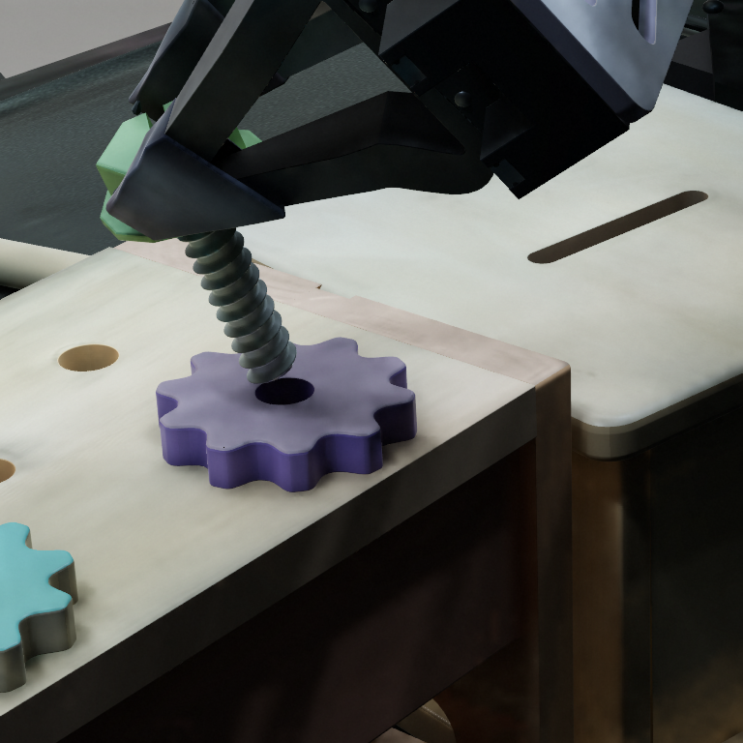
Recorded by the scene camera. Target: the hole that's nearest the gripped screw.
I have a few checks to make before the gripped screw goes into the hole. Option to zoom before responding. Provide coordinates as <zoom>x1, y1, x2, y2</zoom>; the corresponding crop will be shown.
<zoom>170, 140, 450, 420</zoom>
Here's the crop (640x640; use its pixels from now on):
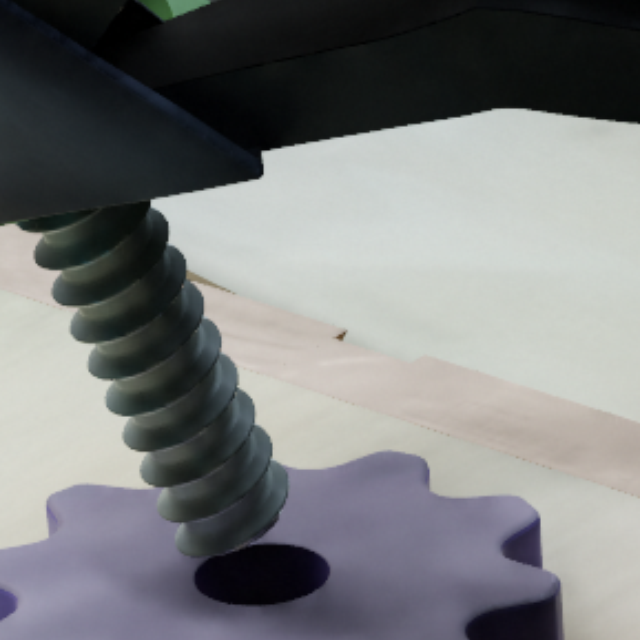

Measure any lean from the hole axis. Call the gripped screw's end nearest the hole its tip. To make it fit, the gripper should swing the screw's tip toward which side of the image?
Left

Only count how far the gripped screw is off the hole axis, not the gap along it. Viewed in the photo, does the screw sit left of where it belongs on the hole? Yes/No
Yes

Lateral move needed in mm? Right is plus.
2.1 mm

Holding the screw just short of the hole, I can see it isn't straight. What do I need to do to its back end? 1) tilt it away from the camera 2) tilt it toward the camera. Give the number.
1

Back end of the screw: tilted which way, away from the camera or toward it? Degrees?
Toward the camera, 7°

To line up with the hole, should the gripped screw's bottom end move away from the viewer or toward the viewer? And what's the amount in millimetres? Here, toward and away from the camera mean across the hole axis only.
Toward, 1.2 mm

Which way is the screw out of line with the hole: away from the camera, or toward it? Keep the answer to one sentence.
It is out of line away from the camera.

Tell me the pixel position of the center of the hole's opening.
(261, 573)

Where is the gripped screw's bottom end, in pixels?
(234, 528)

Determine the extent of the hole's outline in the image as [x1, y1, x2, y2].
[194, 542, 329, 604]

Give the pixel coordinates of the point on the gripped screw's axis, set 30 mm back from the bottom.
(104, 260)

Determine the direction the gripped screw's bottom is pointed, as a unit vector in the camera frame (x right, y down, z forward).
[0.35, 0.77, 0.54]

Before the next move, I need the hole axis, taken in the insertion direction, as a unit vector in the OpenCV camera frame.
[0.05, 0.89, 0.45]

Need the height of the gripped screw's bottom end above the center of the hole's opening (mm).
4.0 mm

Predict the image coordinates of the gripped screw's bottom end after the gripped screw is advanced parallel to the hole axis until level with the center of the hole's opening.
(237, 568)

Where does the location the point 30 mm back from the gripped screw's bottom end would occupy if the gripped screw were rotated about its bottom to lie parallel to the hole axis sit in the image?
(209, 218)

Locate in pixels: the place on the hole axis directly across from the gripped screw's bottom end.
(258, 532)
